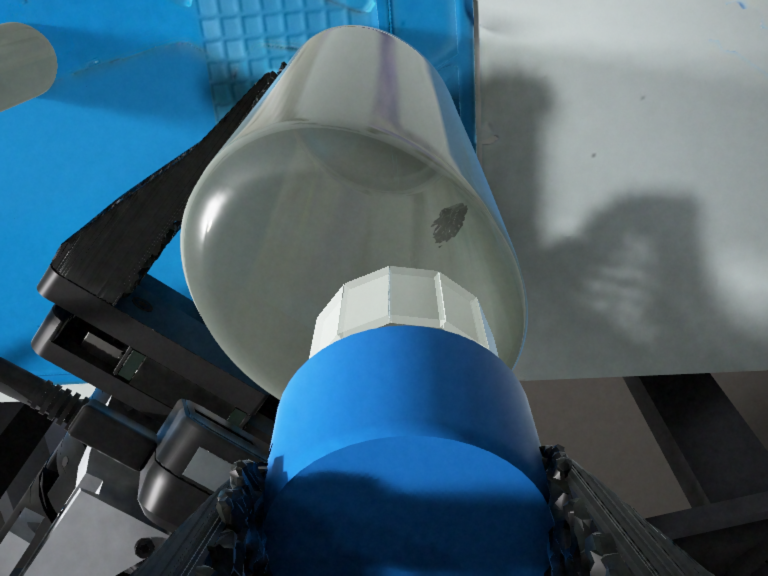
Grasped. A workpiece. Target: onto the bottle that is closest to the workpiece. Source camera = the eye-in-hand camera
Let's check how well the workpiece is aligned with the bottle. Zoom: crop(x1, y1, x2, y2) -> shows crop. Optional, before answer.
crop(160, 186, 550, 576)
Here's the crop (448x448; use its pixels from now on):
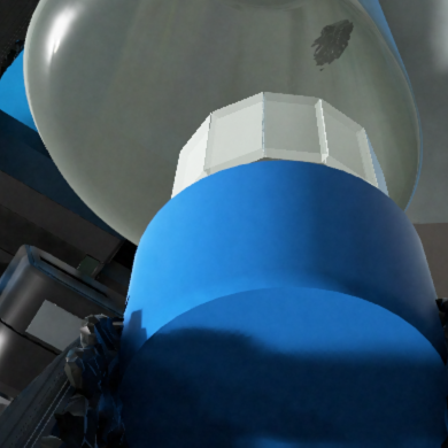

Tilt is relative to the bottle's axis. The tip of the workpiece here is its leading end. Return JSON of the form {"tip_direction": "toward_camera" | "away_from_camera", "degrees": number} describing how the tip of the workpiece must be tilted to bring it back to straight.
{"tip_direction": "away_from_camera", "degrees": 3.4}

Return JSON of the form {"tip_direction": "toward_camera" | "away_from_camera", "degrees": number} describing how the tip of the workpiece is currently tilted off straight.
{"tip_direction": "toward_camera", "degrees": 3.4}

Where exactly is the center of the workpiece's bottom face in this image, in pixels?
[279, 284]

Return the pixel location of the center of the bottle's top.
[280, 252]

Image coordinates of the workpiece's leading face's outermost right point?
[427, 280]

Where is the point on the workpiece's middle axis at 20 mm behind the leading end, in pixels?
[285, 406]

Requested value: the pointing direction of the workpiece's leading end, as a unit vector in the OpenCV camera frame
[-0.01, -0.49, 0.87]

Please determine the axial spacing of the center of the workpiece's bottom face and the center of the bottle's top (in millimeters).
7.3 mm

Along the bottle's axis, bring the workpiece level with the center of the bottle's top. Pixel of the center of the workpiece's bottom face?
[279, 252]

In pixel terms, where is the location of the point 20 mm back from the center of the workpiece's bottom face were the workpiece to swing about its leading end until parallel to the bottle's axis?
[283, 398]
